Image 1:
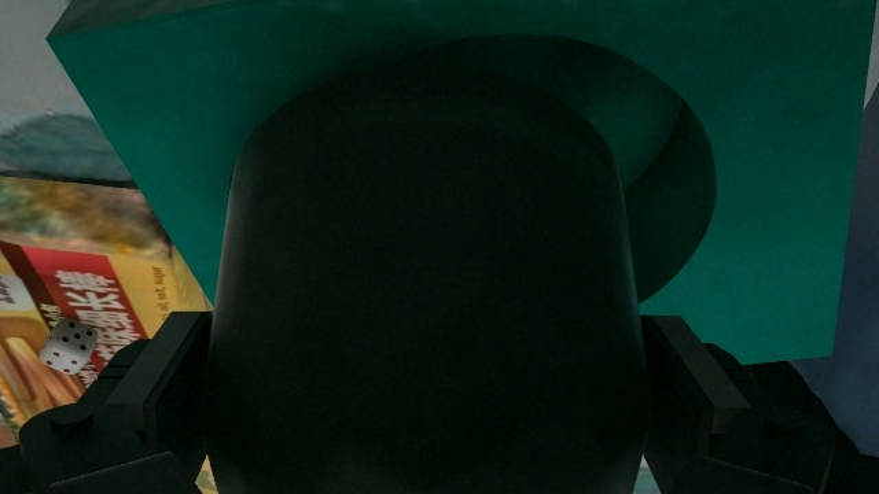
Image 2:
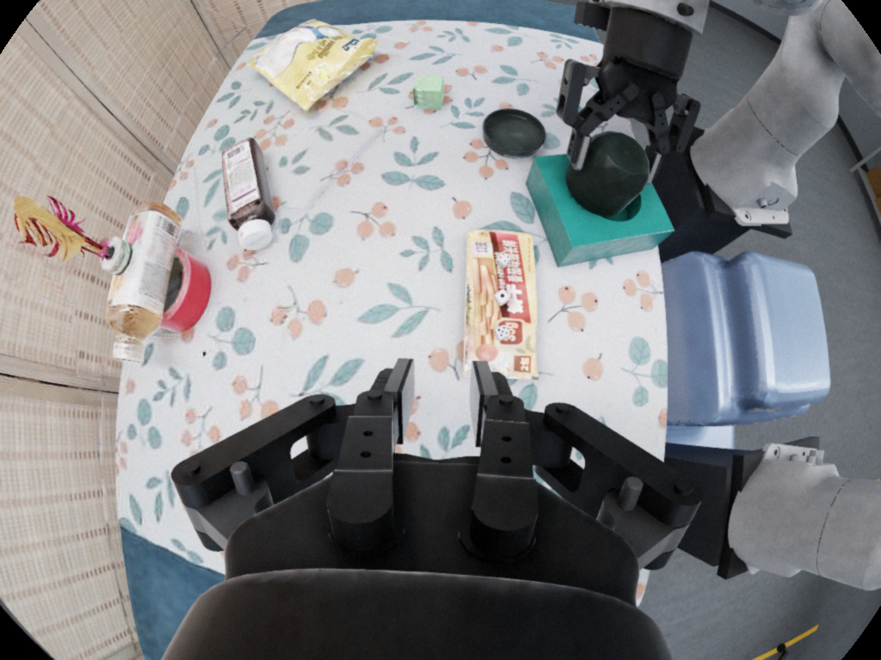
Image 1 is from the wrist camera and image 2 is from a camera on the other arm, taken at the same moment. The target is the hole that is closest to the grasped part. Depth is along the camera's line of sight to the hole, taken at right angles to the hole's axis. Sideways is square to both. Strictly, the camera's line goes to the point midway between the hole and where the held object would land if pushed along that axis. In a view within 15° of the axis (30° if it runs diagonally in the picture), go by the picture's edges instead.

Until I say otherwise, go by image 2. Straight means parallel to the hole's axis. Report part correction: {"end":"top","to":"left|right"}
{"end":"top","to":"left"}
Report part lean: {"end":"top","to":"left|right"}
{"end":"top","to":"right"}
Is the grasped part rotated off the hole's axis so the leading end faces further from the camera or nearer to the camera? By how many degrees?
further, 2.8°
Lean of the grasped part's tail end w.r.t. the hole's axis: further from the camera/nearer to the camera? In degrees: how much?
nearer, 2.8°
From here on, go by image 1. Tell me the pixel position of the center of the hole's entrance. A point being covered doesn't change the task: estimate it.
(509,211)
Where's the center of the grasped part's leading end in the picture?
(426,219)
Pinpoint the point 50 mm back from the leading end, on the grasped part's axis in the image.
(427,453)
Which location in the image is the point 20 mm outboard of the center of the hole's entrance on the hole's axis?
(510,283)
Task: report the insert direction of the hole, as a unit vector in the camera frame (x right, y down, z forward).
[0.04, -0.70, 0.71]
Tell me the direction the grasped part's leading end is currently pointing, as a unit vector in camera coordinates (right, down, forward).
[-0.01, -0.77, 0.64]
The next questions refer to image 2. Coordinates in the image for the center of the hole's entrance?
(609,190)
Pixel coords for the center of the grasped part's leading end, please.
(597,184)
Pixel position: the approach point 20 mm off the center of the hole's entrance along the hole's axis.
(616,180)
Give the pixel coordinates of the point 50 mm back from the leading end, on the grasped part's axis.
(618,161)
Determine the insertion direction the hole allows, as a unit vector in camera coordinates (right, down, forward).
[0.01, 0.21, 0.98]
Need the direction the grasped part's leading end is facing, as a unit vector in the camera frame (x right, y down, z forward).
[-0.04, 0.11, 0.99]
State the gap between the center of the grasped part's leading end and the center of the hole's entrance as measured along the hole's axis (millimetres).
4.9 mm
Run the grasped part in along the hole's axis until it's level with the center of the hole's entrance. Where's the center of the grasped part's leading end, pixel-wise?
(596,187)
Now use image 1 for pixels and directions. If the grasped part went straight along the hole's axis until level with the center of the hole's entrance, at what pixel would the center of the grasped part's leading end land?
(428,203)
